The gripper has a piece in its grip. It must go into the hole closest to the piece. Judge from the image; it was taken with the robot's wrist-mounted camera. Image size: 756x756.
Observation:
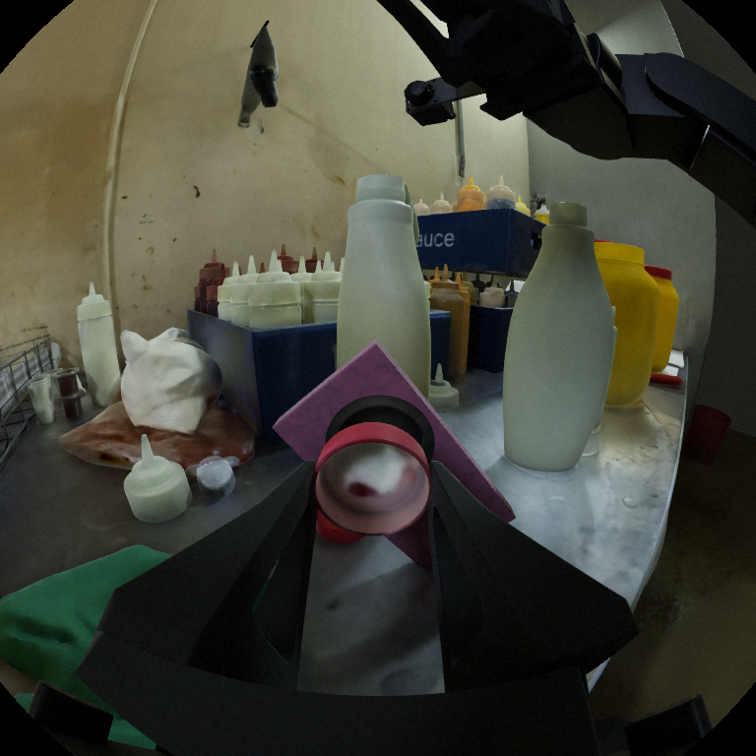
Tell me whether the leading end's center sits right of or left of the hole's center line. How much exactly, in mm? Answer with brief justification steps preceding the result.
Leading end at x=372, y=469, hole at x=379, y=446
Gap along the axis ≈ 33.0 mm
Pushed straight in, it lands at x=375, y=428
Its miss has a component of 5.2 px left
Scale that way ≈ 2.26 px/mm
Offset = 5.2 / 2.26 = 2.3 mm
Answer: 2.3 mm left

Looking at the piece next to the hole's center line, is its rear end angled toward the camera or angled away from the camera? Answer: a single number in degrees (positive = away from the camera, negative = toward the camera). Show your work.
If it were straight, the piece would be seen about 33° from end-on
It's seen about 32° from end-on
Its rear end leans 33 - 32 = 1° toward the camera, so its leading end points away from the camera
Answer: -1

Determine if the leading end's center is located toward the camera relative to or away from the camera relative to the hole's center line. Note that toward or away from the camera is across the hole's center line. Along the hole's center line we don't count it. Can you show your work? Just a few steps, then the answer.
Leading end at x=372, y=469, hole at x=379, y=446
Gap along the axis ≈ 33.0 mm
Pushed straight in, it lands at x=375, y=428
Its miss has a component of 18.0 px toward the camera
Scale that way ≈ 1.99 px/mm
Offset = 18.0 / 1.99 = 9.0 mm
Answer: Toward
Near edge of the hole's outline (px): x=382, y=405
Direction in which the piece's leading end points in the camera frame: [0.00, -0.28, 0.96]
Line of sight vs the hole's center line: 29 deg
